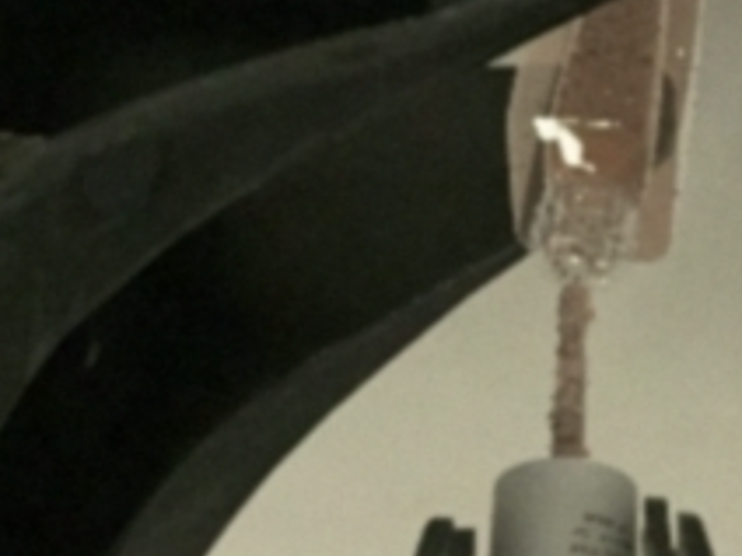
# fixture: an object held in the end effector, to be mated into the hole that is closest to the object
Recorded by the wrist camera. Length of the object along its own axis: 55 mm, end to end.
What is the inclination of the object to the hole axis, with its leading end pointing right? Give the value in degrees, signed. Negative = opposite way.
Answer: -6
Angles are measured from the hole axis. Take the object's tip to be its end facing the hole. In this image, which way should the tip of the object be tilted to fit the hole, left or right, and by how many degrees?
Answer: Right, 6 degrees
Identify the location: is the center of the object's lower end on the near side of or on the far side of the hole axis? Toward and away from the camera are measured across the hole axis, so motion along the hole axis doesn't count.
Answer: Far side
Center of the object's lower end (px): (576, 286)
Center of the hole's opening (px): (577, 266)
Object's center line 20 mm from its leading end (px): (568, 445)
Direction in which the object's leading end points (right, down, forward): [0.04, -0.84, 0.55]
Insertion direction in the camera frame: [0.14, -0.82, 0.55]
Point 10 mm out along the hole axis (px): (563, 341)
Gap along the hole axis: 1 mm
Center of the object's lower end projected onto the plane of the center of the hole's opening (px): (577, 277)
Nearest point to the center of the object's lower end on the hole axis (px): (575, 276)
